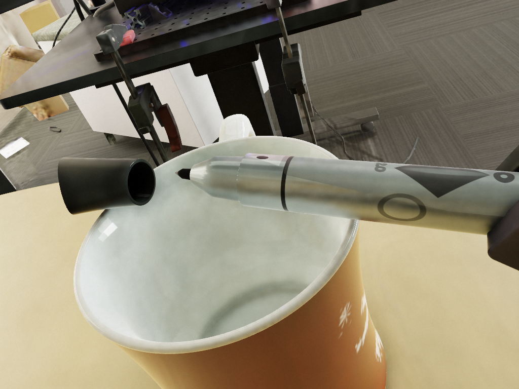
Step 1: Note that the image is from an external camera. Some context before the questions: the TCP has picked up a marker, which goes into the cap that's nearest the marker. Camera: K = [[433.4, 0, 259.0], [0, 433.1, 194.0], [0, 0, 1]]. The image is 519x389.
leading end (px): (174, 172)
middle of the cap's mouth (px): (141, 182)
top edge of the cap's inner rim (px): (141, 161)
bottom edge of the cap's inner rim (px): (141, 202)
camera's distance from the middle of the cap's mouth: 15.3 cm
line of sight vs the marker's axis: 58°
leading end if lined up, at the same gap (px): (191, 183)
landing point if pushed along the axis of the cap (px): (123, 172)
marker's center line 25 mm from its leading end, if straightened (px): (248, 173)
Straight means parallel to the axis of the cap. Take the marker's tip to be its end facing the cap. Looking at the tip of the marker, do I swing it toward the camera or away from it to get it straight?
Away
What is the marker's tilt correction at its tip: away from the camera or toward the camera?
The tip needs 4° away from the camera.
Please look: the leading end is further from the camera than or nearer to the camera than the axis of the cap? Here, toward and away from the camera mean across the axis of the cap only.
nearer
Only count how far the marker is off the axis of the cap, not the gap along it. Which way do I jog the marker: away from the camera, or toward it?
away
